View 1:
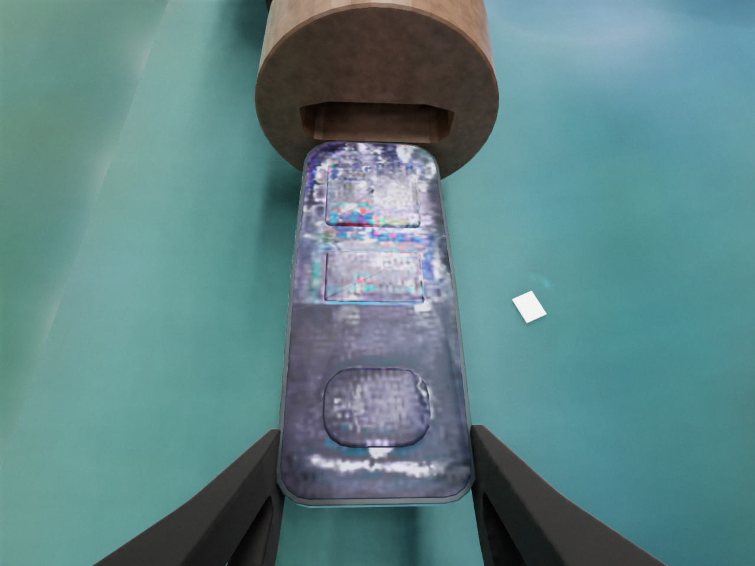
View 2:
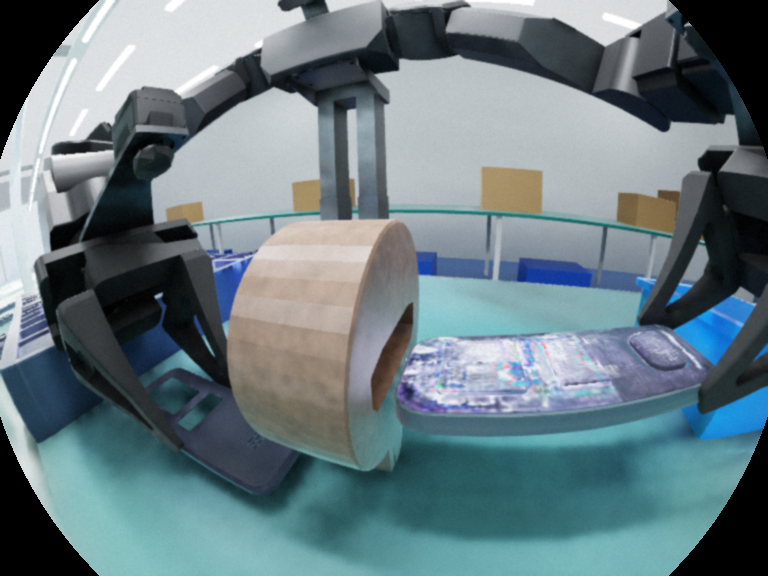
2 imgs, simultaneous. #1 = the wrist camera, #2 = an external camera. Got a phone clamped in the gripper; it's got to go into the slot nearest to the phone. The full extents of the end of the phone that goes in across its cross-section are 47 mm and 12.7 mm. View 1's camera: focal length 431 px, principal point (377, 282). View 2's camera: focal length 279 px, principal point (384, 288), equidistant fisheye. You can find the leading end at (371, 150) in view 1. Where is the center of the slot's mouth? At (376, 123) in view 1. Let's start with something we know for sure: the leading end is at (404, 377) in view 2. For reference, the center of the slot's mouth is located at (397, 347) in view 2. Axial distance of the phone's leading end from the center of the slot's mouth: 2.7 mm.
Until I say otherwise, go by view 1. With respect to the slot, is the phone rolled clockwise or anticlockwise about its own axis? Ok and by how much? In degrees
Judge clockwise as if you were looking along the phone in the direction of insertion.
clockwise, 2 degrees

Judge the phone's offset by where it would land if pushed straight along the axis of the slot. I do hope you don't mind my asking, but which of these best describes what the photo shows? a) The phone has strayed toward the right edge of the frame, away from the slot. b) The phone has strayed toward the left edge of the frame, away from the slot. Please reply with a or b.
b

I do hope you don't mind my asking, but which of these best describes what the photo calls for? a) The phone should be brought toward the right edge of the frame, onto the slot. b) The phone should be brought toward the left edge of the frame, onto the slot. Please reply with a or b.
a

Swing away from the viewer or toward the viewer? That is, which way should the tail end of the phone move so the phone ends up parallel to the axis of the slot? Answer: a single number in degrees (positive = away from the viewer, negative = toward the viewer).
6

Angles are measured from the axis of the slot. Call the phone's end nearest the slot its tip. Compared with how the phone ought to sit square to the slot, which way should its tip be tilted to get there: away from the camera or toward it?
Toward it

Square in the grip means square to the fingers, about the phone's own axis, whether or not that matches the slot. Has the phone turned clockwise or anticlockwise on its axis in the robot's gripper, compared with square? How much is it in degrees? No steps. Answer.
clockwise, 5 degrees

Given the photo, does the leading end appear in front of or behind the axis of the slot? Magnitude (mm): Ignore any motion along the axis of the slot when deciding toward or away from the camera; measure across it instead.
behind, 10.6 mm

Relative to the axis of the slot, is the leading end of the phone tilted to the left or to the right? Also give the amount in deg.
left, 1 degree

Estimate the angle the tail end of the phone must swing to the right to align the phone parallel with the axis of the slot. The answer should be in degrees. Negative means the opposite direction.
-1
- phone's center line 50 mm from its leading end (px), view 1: (372, 265)
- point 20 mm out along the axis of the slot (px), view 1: (376, 169)
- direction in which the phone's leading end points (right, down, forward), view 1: [-0.02, -0.86, 0.51]
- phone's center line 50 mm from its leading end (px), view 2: (550, 375)
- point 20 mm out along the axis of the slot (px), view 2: (458, 354)
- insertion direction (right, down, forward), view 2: [-0.96, -0.07, 0.28]
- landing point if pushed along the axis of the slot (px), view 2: (396, 376)
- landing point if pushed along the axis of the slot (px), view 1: (371, 144)

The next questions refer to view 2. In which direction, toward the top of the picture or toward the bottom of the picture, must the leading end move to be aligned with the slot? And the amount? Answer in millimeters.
up, 9.7 mm

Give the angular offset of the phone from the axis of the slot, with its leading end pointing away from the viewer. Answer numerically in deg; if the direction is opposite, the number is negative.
2
